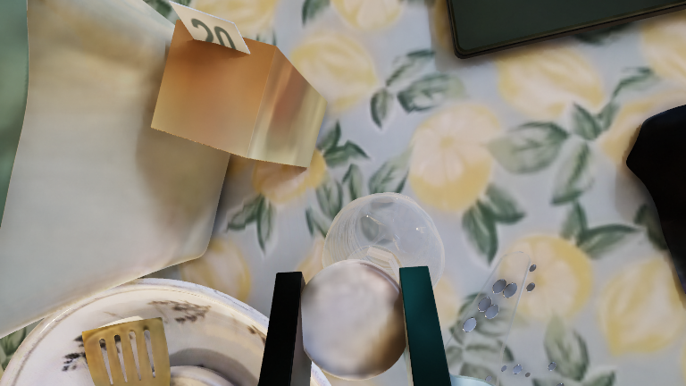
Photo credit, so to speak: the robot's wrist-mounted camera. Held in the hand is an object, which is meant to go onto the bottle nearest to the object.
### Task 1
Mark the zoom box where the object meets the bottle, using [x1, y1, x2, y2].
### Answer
[270, 190, 450, 370]
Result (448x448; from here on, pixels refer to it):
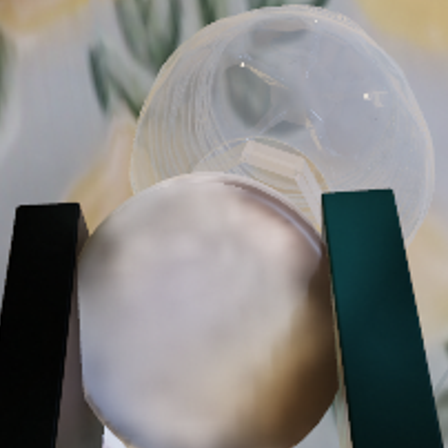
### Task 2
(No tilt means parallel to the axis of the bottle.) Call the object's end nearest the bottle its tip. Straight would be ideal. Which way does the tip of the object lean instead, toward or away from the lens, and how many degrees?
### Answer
Away from the lens, 9°
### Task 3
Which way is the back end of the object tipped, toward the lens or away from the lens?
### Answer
Toward the lens
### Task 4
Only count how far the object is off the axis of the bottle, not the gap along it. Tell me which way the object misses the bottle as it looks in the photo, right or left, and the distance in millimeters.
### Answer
Left, 1.7 millimeters
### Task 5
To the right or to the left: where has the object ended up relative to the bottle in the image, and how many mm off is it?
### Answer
To the left, 1.7 mm
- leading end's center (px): [213, 298]
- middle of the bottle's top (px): [250, 232]
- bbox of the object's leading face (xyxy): [89, 171, 339, 431]
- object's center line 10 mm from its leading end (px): [207, 318]
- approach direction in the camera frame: [0.16, -0.02, 0.99]
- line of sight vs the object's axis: 11°
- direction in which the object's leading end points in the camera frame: [0.09, 0.12, 0.99]
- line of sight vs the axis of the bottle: 16°
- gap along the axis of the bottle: 29.2 mm
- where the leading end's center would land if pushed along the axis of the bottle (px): [239, 229]
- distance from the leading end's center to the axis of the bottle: 1.7 mm
